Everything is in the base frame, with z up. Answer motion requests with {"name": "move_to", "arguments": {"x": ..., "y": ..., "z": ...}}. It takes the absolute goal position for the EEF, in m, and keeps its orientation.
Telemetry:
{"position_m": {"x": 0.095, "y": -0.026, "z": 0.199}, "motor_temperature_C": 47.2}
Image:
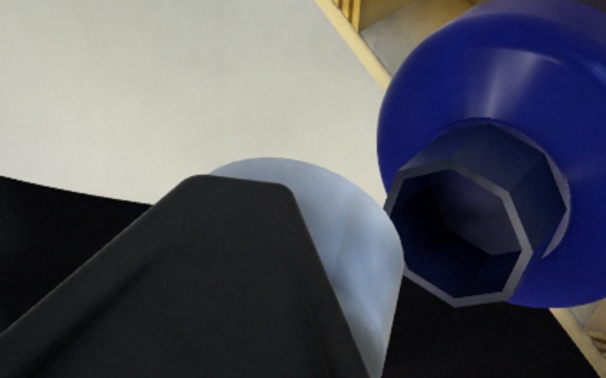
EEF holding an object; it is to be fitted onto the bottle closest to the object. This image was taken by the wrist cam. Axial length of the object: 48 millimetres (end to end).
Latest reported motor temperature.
47.2 C

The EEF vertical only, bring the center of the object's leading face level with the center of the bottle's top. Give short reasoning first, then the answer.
Now at {"x": 0.095, "y": -0.026, "z": 0.199}
Move by {"x": 0.000, "y": 0.000, "z": -0.024}
x: 0.095 + 0.000 = 0.095
y: -0.026 + 0.000 = -0.026
z: 0.199 - 0.024 = 0.175
So: {"name": "move_to", "arguments": {"x": 0.095, "y": -0.026, "z": 0.175}}
